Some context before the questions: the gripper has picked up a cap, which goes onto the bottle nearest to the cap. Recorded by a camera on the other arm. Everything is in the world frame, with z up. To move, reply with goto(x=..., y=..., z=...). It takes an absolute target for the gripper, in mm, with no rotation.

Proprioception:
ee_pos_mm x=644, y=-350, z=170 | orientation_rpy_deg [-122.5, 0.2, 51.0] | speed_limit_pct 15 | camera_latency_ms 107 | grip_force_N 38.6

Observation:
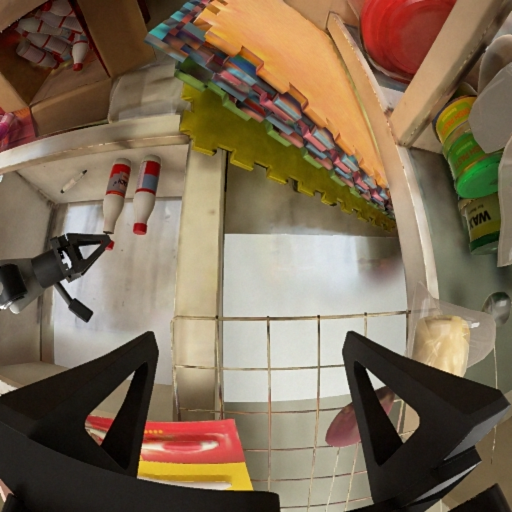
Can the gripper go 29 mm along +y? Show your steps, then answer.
Now at x=644, y=-350, z=170
Move by x=0, y=29, z=0
x: 644 + 0 = 644
y: -350 + 29 = -321
z: 170 + 0 = 170
Answer: goto(x=644, y=-321, z=170)
